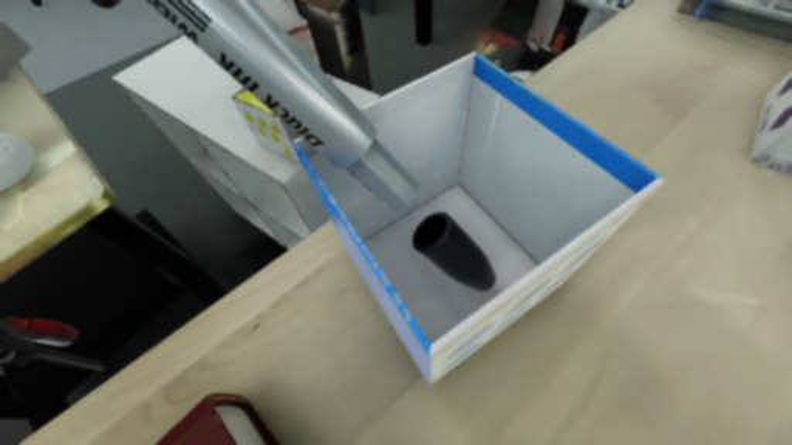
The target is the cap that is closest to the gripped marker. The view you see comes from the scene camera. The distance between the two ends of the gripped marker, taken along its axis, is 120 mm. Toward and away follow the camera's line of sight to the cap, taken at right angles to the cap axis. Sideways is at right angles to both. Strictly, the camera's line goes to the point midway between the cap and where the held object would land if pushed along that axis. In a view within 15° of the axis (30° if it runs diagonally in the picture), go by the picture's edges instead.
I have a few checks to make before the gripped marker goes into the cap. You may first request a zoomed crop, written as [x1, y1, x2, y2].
[260, 50, 490, 280]
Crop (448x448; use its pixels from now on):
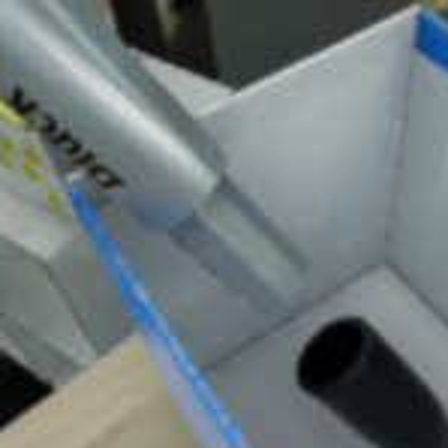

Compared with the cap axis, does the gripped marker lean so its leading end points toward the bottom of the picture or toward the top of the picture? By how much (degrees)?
0.0 degrees

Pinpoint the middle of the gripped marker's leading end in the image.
(280, 285)

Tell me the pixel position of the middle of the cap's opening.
(332, 353)

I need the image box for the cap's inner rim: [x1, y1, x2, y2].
[302, 322, 364, 385]

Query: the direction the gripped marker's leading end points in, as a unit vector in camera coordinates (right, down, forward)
[0.64, 0.56, 0.52]

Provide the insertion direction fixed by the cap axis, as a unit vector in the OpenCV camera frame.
[0.64, 0.56, 0.52]

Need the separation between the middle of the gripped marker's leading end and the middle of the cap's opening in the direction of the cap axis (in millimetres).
22.7

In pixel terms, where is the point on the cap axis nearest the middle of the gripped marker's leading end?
(270, 296)

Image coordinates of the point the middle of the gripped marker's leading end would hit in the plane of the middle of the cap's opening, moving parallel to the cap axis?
(341, 343)

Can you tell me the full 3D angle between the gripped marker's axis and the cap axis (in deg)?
0.2
